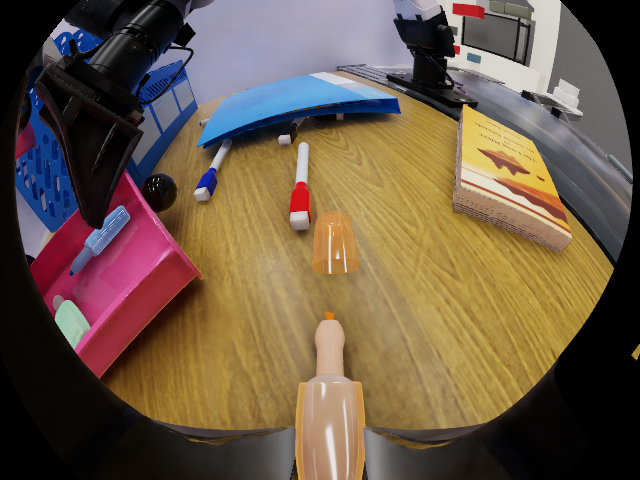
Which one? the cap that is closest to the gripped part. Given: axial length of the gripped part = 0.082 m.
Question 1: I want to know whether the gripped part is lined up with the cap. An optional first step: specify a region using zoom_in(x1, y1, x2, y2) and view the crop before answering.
zoom_in(230, 200, 420, 390)
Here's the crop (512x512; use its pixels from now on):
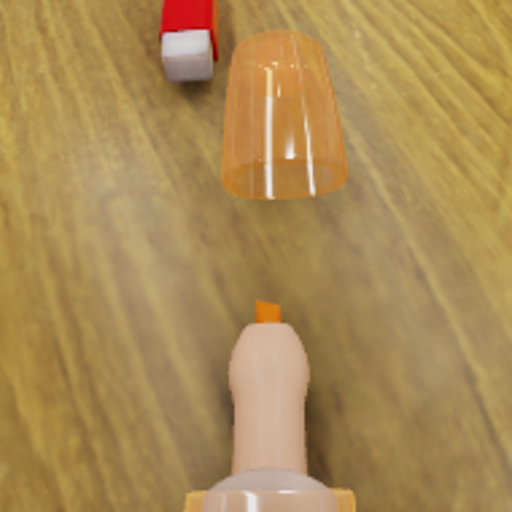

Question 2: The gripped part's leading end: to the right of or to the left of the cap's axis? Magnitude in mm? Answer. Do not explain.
4 mm left

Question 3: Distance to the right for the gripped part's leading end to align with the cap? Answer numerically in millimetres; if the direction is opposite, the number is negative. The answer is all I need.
4

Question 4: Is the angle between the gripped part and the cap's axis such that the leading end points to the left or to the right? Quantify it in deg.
1 degree right

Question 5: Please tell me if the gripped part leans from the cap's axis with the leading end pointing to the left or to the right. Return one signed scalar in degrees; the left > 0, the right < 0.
-1

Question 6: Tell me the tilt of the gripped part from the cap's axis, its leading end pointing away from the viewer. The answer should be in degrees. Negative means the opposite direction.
2

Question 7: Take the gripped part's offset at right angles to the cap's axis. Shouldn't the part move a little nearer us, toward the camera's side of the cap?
No
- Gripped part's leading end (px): [267, 300]
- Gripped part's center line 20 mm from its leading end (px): [269, 413]
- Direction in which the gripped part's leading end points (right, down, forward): [0.01, -0.76, 0.66]
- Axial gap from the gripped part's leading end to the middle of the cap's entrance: 26 mm
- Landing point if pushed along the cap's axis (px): [263, 173]
